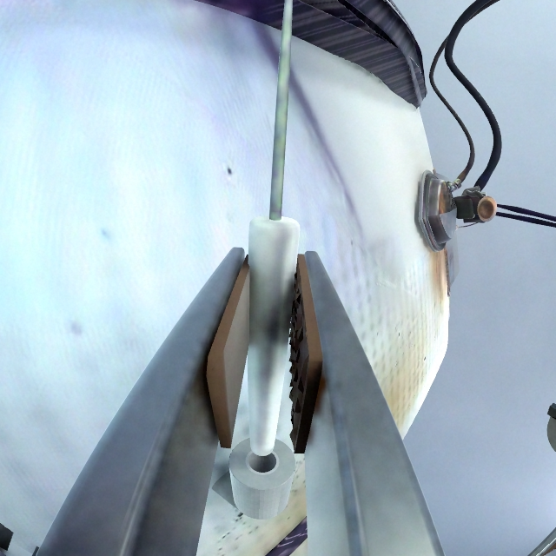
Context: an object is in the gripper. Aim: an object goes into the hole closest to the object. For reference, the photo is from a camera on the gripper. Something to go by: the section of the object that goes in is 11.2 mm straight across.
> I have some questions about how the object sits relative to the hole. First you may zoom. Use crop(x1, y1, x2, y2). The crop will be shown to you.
crop(200, 390, 330, 520)
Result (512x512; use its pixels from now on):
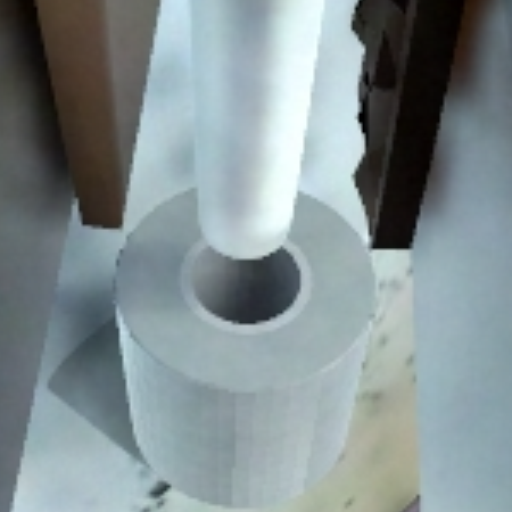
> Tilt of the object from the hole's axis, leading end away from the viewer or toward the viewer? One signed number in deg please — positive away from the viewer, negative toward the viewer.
1
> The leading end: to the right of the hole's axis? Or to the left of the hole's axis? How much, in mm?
0 mm
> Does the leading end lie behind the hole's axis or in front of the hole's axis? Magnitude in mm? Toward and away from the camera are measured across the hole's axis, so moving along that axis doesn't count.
In front, 2 mm
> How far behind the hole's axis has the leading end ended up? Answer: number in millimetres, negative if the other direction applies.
-2
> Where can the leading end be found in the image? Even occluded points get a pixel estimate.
[244, 227]
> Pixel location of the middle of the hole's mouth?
[245, 278]
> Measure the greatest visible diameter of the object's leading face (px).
90 px
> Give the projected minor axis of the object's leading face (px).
72 px
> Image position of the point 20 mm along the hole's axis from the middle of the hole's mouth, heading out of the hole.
[249, 187]
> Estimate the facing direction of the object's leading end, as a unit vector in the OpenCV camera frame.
[-0.06, 0.91, 0.40]
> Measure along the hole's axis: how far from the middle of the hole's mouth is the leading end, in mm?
15 mm
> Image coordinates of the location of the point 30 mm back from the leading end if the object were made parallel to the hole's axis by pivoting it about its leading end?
[251, 52]
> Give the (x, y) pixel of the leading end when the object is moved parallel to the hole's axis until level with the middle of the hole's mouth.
[242, 293]
